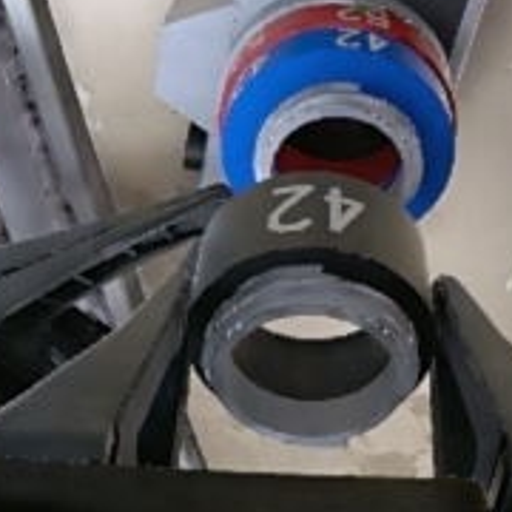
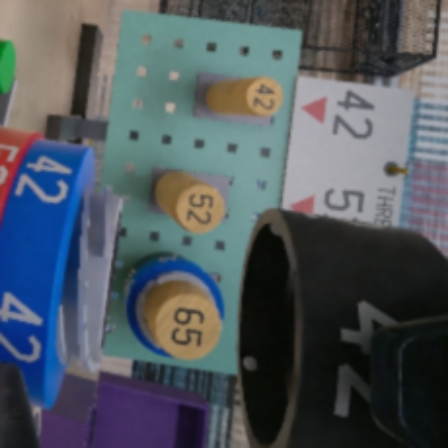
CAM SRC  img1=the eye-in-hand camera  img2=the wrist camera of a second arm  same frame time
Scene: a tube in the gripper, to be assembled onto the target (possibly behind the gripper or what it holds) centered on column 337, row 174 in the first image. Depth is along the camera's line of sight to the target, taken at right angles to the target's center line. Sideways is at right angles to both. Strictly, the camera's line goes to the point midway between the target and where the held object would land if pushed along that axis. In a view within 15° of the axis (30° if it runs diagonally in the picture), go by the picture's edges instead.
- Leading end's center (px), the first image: (313, 265)
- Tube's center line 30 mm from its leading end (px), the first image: (310, 361)
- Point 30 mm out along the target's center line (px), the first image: (336, 249)
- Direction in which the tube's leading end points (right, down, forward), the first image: [0.01, -0.65, 0.76]
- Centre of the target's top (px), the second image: (111, 277)
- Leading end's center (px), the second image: (261, 326)
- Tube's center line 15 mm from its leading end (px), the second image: (339, 342)
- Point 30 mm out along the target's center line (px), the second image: (246, 305)
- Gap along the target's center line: 32.2 mm
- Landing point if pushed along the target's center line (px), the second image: (108, 292)
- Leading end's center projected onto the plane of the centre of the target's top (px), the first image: (317, 184)
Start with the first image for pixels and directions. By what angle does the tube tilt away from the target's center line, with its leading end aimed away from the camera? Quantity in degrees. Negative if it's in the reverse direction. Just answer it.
0
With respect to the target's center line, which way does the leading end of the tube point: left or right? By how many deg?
Left, 1°
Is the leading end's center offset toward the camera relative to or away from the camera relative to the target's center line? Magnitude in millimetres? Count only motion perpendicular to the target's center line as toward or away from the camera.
Away, 3.1 mm
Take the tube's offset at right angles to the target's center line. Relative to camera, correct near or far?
Near
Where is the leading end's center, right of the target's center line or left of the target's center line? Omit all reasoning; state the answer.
Left
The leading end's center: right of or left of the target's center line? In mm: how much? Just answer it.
Left, 4.9 mm
